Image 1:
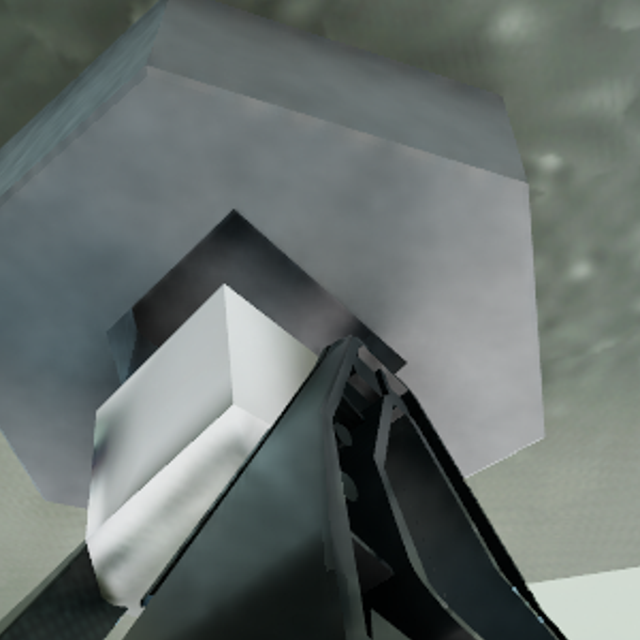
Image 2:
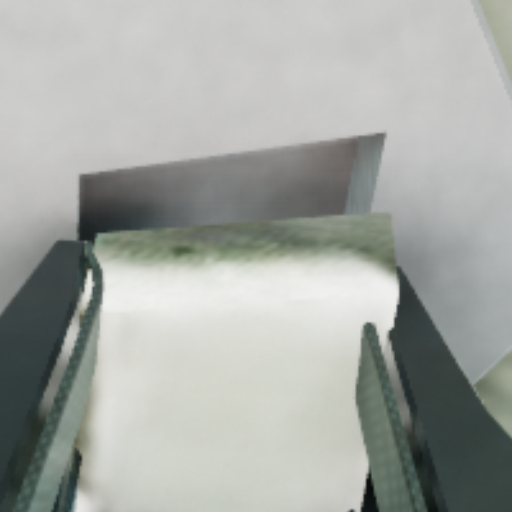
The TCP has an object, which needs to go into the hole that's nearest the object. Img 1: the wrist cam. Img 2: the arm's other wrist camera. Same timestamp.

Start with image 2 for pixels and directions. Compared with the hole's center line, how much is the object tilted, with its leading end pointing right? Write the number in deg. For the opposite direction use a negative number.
+6
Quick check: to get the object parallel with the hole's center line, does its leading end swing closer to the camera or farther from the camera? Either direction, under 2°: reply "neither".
Closer
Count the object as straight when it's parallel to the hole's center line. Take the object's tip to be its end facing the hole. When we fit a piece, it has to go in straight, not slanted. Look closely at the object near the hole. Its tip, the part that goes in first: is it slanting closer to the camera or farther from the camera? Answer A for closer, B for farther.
B
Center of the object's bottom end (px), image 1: (240, 433)
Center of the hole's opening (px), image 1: (250, 368)
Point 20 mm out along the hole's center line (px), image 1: (239, 476)
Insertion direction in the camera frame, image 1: [-0.01, -0.64, 0.77]
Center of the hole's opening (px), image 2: (220, 271)
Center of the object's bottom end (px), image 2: (229, 338)
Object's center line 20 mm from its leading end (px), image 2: (221, 448)
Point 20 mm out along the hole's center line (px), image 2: (231, 378)
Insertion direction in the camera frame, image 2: [-0.06, -0.64, 0.76]
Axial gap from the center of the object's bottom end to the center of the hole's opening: 12.6 mm
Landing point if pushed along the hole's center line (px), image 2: (222, 272)
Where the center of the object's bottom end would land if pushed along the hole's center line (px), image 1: (247, 368)
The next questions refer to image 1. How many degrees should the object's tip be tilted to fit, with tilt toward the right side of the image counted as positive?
8°
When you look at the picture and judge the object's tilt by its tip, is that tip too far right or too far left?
The tip is too far left.
